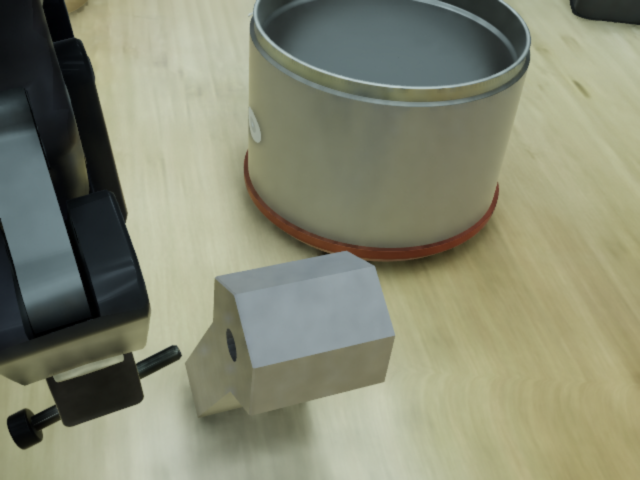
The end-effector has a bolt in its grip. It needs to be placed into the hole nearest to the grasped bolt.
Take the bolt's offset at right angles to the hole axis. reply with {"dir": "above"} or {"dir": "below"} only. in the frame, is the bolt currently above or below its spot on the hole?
{"dir": "above"}
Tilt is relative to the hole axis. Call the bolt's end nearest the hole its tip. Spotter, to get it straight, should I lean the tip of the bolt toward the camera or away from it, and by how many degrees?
Away from the camera, 16°
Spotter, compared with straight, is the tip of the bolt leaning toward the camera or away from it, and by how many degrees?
Toward the camera, 16°
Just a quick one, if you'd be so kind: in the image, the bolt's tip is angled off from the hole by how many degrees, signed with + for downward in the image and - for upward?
-15°
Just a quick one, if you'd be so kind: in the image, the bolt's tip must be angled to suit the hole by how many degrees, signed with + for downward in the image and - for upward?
+15°
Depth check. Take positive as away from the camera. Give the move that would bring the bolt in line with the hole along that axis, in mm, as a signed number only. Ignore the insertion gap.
+3
